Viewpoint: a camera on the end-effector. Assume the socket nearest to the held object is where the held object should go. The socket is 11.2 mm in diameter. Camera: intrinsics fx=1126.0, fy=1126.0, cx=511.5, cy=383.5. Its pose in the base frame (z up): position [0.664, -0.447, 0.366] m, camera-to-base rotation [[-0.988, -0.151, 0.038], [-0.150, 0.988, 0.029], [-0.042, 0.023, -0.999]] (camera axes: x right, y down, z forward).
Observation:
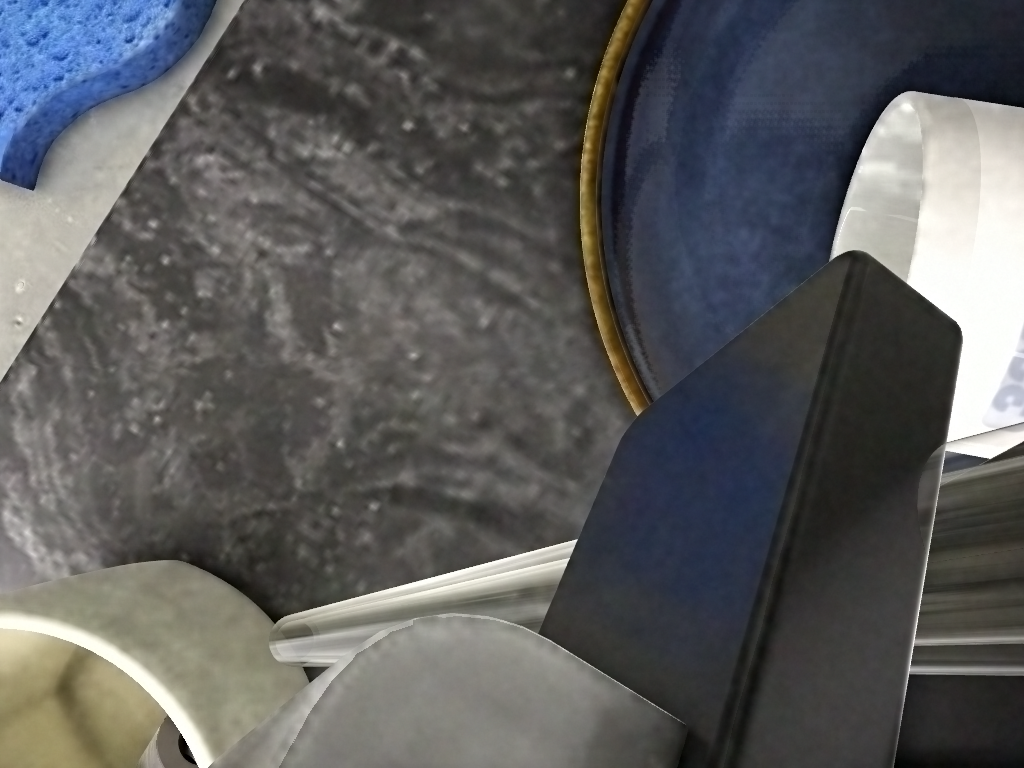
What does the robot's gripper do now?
Swing the held object's back end 3° right and 18° up in the image, pivoting on its leading end. Move the held object 4.5 mm left and 2.4 mm down in the image. Then push it straight in.

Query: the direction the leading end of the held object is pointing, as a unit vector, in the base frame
[0.33, 0.30, -0.89]

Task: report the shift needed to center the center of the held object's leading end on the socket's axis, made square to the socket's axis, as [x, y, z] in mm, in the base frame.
[3.8, 1.5, 3.0]

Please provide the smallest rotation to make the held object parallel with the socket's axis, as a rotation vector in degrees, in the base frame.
[18, -4, 5]
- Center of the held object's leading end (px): (294, 640)
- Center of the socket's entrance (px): (201, 741)
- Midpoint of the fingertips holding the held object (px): (869, 457)
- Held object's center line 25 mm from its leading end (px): (316, 637)
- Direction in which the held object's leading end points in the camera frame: [-0.33, 0.23, 0.92]
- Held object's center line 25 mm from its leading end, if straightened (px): (330, 594)
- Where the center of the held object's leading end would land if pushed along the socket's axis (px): (221, 733)
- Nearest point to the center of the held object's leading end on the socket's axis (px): (271, 648)
